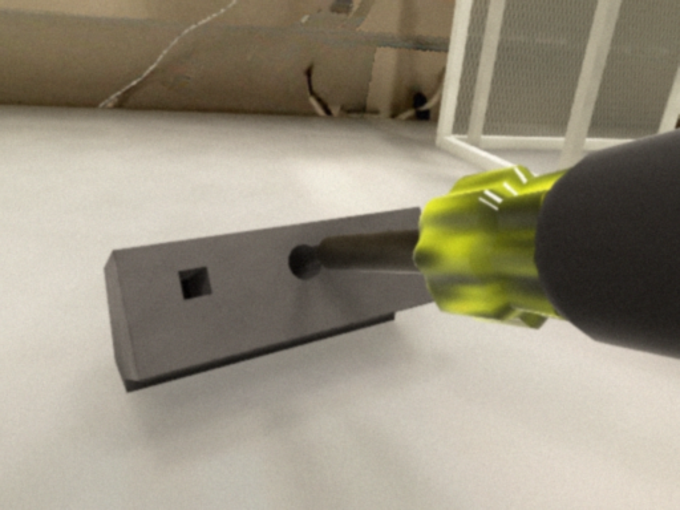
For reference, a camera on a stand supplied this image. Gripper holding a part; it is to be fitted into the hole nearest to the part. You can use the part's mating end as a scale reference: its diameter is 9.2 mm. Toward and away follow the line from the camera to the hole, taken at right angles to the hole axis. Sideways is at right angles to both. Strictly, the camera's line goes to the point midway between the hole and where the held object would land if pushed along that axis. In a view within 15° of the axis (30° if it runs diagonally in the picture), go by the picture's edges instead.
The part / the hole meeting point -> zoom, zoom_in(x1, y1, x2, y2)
zoom_in(240, 170, 380, 310)
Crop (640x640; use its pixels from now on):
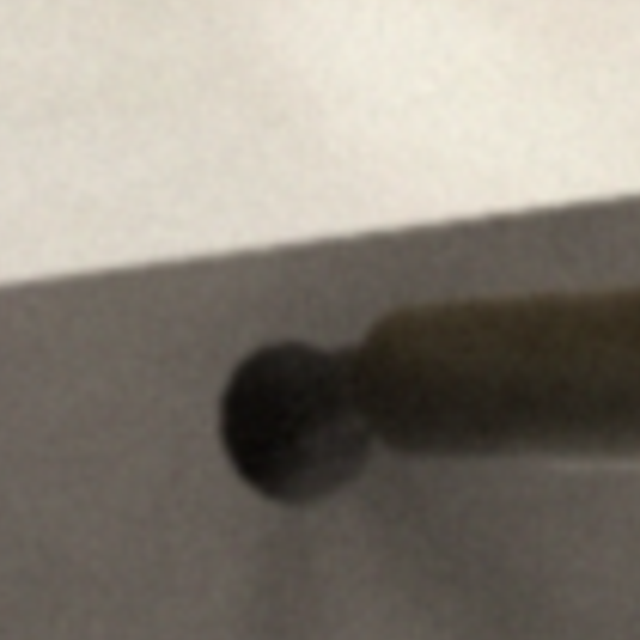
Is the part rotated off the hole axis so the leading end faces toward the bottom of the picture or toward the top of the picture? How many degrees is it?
10° up
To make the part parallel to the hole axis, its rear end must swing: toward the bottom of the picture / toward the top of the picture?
up
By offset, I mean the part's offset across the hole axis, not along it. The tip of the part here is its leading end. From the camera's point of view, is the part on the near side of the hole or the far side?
The far side.
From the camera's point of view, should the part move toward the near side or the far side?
Toward the near side.
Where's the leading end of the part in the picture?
[307, 384]
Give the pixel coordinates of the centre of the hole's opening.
[297, 423]
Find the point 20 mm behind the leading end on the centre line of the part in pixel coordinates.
[468, 380]
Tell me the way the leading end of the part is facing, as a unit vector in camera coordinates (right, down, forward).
[-0.50, 0.01, 0.87]
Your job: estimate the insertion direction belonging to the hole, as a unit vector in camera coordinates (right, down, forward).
[-0.48, 0.19, 0.86]
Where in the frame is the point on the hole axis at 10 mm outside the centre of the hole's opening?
[368, 394]
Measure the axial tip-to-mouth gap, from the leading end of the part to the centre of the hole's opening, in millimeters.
1.3
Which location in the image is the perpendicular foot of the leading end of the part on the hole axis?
[306, 420]
